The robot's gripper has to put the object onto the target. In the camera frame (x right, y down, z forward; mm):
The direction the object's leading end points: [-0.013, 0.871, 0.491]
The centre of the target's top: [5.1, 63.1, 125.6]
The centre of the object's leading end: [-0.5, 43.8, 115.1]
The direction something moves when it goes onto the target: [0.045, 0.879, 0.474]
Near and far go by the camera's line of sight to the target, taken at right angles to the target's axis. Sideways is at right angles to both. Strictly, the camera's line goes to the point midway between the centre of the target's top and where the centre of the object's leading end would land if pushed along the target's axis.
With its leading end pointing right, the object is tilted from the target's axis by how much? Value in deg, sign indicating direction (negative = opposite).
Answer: -3.2
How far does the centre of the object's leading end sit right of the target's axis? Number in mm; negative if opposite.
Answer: -4.7
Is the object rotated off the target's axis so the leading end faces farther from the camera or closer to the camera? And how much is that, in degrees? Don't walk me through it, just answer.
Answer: 1.2° farther
